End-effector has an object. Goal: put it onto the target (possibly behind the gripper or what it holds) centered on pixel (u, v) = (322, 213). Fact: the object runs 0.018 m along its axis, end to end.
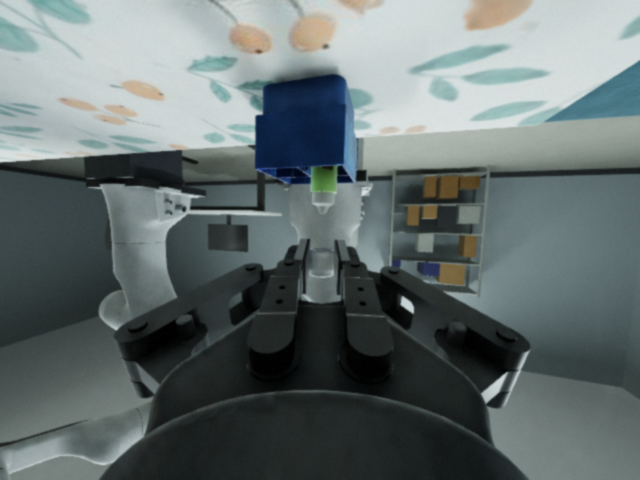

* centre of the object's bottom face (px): (321, 249)
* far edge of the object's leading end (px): (322, 247)
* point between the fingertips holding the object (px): (322, 256)
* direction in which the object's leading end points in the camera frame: [0.02, -1.00, -0.09]
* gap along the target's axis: 26 mm
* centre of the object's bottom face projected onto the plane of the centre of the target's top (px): (322, 213)
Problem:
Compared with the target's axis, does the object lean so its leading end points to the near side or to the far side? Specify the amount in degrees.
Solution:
1° to the near side
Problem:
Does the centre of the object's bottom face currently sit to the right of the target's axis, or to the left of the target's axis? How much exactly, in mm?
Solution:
0 mm
